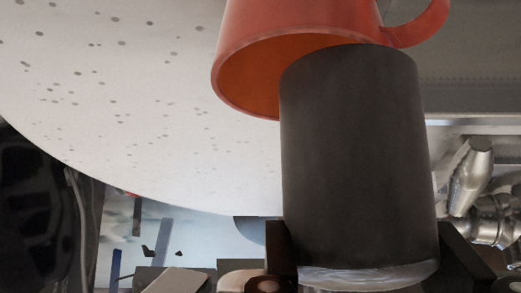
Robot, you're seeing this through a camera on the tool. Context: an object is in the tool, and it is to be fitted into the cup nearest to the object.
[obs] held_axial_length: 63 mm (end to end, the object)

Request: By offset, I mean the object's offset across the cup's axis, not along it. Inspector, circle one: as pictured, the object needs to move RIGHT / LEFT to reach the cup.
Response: Left

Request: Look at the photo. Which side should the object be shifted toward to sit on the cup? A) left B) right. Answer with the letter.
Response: A
